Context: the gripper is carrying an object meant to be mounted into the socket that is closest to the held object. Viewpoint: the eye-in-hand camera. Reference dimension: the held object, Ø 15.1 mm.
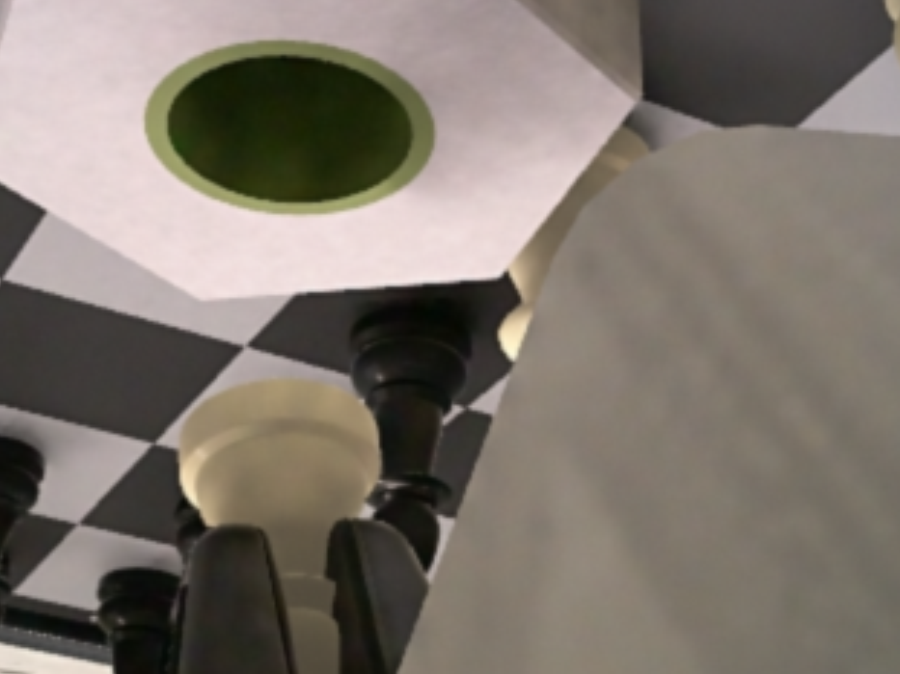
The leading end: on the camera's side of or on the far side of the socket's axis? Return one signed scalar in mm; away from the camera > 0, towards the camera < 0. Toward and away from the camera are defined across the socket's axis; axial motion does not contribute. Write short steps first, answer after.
Leading end at (278, 435), socket at (289, 133)
Gap along the axis ≈ 20.4 mm
Pushed straight in, it lands at (291, 212)
Its miss has a component of 79.2 px away from the camera
Scale that way ≈ 7.36 px/mm
Offset = 79.2 / 7.36 = 10.8 mm
Answer: 10.8
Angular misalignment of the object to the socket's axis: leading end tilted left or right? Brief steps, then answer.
Leading end at (278, 435)
10 mm back along its center line: (285, 547)
If it were straight, that would be at (270, 556)
The difference has a component of 14.6 px right
At about 13.7 px/mm, that's 14.6 / 13.7 = 1.1 mm
Its rear end leans asin(1.1 / 10) = 6° that way, so its leading end points left
Answer: left
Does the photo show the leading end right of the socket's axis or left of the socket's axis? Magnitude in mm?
right, 0.5 mm
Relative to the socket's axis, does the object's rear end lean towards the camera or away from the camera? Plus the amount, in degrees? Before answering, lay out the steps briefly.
Leading end at (278, 435)
10 mm back along its center line: (285, 547)
If it were straight, that would be at (270, 556)
The difference has a component of 7.4 px towards the camera
At about 5.6 px/mm, that's 7.4 / 5.6 = 1.3 mm
Its rear end leans asin(1.3 / 10) = 7° that way, so its leading end points away from the camera
Answer: towards, 7 degrees
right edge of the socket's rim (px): (412, 141)
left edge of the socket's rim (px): (166, 125)
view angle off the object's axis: 55 degrees
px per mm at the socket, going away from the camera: 7.8
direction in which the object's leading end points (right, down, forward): [-0.08, -0.80, 0.60]
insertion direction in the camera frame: [0.04, -0.87, 0.49]
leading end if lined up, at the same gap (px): (275, 365)
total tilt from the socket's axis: 10 degrees
